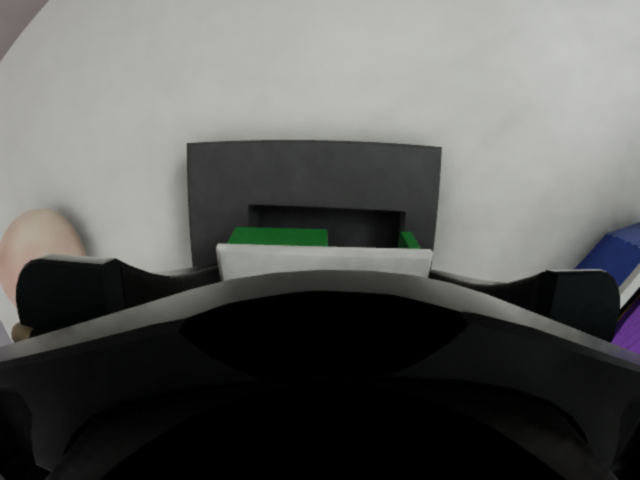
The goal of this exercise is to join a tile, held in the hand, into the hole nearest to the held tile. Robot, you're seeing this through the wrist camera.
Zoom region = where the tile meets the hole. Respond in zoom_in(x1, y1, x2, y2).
zoom_in(190, 180, 460, 450)
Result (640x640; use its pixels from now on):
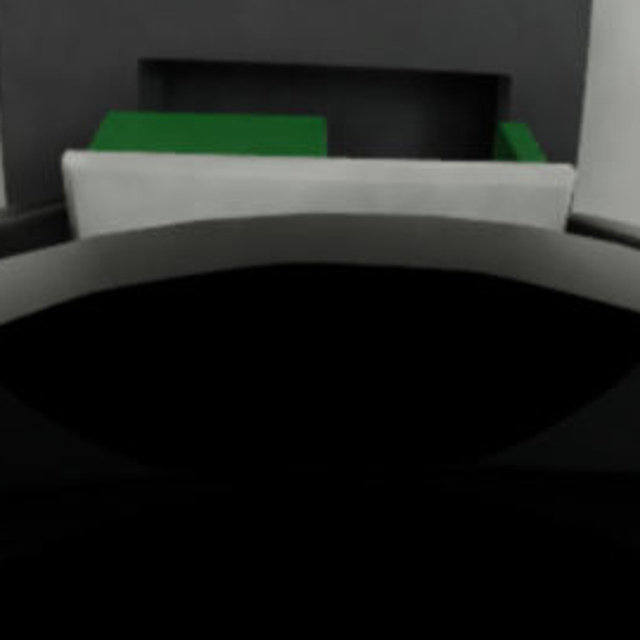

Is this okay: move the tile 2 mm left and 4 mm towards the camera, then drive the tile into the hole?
No. Tilt the tile's rear end 9° left and 9° towards the camera, pivoting on its leading end. Then make that move, and push it straight in.

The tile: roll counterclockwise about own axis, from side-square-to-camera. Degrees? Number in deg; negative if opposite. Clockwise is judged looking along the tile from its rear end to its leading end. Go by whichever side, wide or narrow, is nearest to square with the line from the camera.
-2
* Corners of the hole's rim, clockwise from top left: [137, 58], [511, 74], [483, 348], [148, 323]
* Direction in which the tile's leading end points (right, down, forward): [0.00, -0.43, 0.90]
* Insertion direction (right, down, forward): [0.12, -0.25, 0.96]
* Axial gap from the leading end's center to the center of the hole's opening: 11 mm
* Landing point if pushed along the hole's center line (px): [319, 232]
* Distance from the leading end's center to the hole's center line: 4 mm
